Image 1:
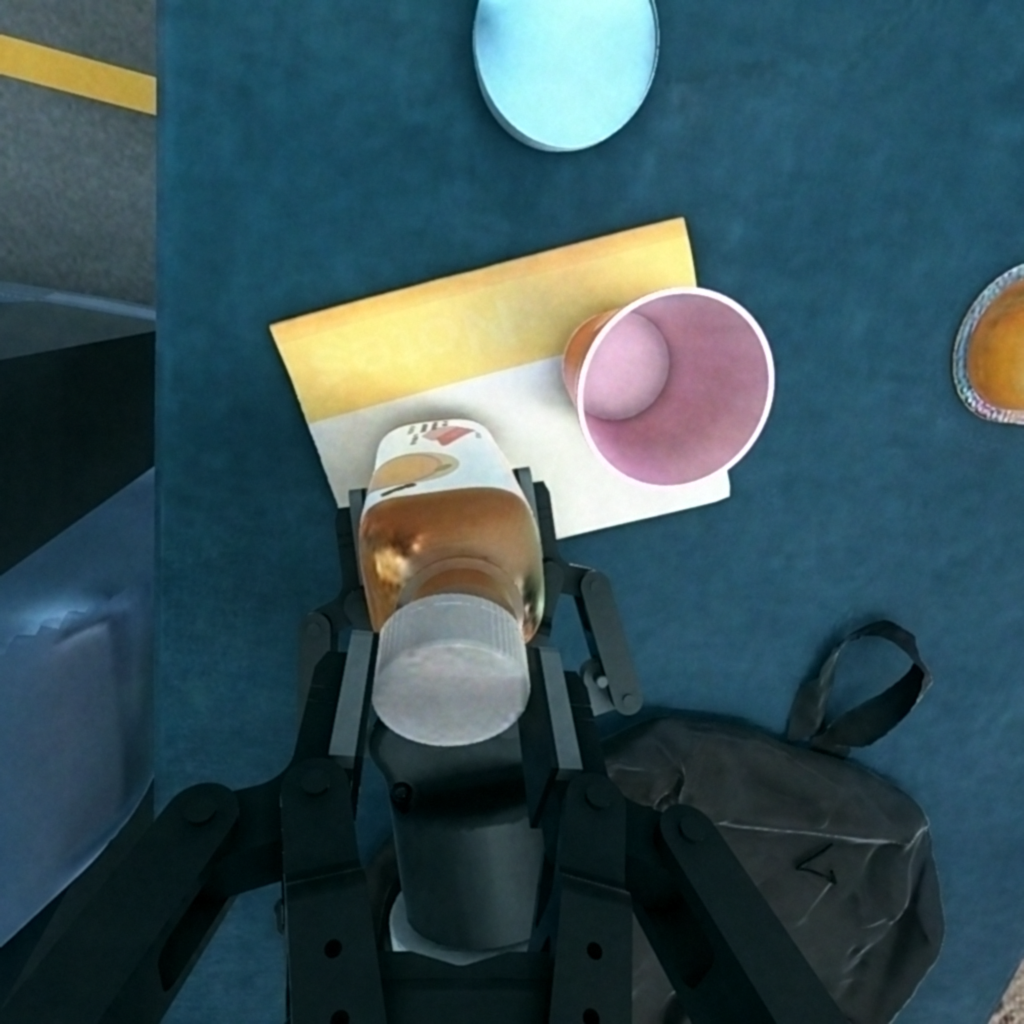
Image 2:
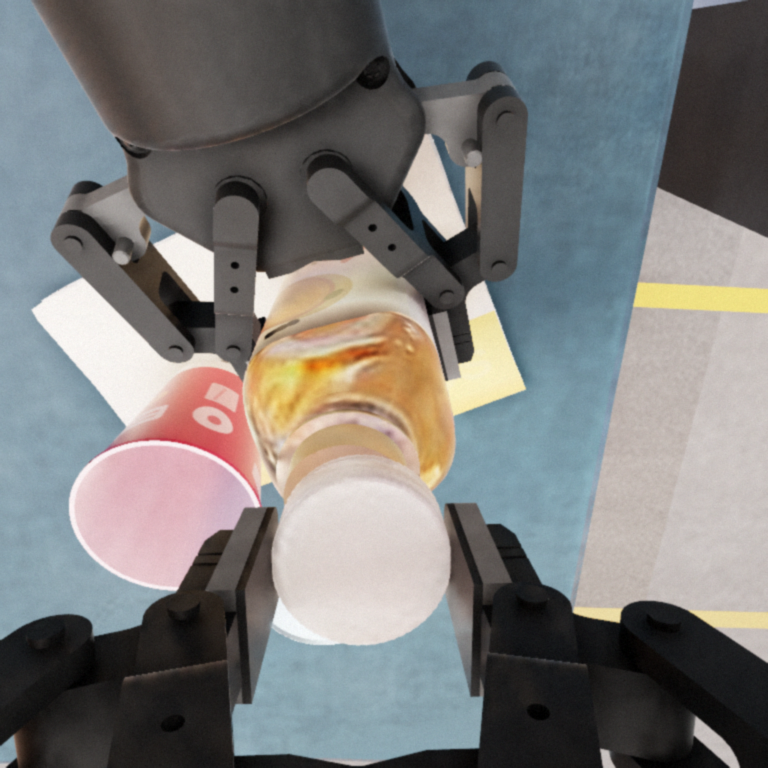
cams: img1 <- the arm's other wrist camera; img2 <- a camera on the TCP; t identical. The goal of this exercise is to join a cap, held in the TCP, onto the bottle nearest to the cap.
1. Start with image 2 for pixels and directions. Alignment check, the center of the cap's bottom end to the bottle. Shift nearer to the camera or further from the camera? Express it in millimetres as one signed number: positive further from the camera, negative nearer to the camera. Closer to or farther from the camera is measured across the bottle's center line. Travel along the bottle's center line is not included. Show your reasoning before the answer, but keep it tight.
Image 2: leading end at [361, 531], bottle at [347, 499]
Image 1: leading end at [451, 647], bottle at [461, 635]
Let g be the gap along the axis, d the offset away from image 2's camera, and s the offset to the right in image 2
s ≈ 3.9 mm
In image 2 it looks 7.3 mm out along the axis: 0.62 g + 0.79 d - 0.02 s = 7.3
In image 1 it looks 2.8 mm out along the axis: 0.5 g - 0.82 d - 0.28 s = 2.8
Solving: g = 10.1 mm, d = 1.4 mm
So: -1.4

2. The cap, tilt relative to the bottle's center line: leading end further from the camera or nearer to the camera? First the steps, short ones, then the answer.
Leading end at [361, 531]
10 mm back along its center line: [361, 551]
If it were straight, that would be at [361, 561]
The difference has a component of 9.5 px nearer to the camera
At about 3.41 px/mm, that's 9.5 / 3.41 = 2.8 mm
Its rear end leans asin(2.8 / 10) = 16° that way, so its leading end points further from the camera
So: further
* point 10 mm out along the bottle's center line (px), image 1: [464, 654]
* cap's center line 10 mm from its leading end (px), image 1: [451, 677]
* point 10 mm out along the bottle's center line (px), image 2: [345, 526]
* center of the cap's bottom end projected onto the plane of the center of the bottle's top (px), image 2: [362, 505]
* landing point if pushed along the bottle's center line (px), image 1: [449, 628]

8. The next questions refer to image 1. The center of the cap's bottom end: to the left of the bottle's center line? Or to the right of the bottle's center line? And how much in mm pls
3.2 mm left
